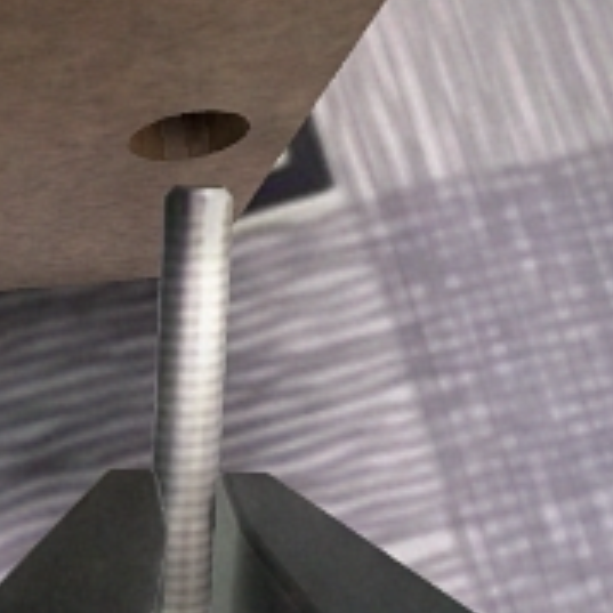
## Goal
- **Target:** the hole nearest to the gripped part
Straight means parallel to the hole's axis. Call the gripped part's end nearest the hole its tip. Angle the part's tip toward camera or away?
away
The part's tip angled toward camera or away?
toward
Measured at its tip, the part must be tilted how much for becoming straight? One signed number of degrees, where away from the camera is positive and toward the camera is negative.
+23°
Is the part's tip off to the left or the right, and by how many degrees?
The right, 11°
